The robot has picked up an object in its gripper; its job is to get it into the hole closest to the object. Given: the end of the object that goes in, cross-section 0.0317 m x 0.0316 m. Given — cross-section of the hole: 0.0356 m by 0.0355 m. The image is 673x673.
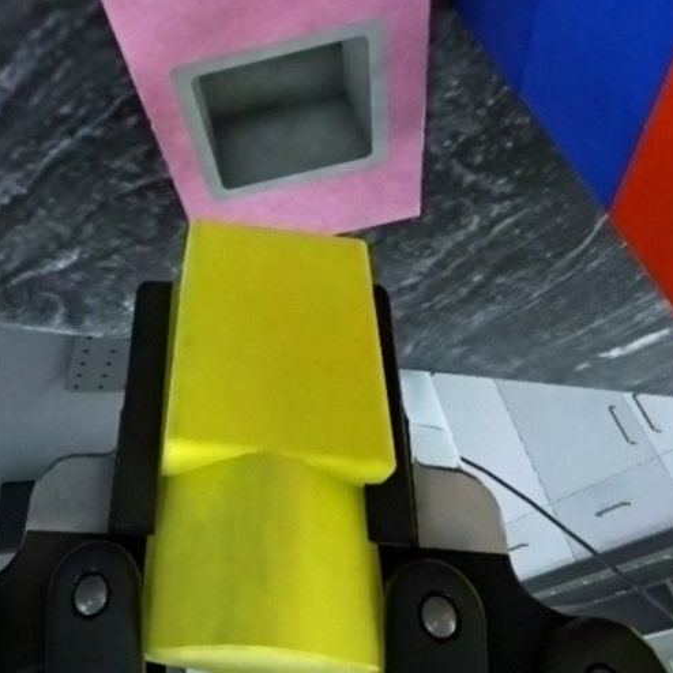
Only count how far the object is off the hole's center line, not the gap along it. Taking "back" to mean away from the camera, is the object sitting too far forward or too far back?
too far back

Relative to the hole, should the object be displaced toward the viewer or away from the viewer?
Toward the viewer

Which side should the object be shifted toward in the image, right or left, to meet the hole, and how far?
Right, 12.7 mm

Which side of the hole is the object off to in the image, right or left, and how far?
Left, 12.7 mm

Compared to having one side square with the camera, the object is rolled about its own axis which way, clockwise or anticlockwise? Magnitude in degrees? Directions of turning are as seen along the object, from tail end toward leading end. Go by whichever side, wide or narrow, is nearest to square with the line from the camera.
10° clockwise

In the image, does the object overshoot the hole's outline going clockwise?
Yes.

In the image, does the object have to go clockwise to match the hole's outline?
No.

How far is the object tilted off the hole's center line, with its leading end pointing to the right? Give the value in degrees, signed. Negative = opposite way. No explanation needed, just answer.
11

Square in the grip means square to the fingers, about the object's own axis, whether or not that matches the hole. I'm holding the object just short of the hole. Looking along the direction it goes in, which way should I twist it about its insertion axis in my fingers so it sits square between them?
Counterclockwise

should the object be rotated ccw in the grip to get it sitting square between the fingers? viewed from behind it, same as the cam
yes
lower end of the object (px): (264, 277)
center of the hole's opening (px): (288, 120)
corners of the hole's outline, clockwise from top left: (188, 78), (368, 33), (372, 156), (224, 191)
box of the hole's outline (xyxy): [188, 33, 372, 191]
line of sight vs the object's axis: 57°
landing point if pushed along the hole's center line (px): (240, 165)
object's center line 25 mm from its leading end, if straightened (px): (292, 405)
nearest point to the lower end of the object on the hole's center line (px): (323, 232)
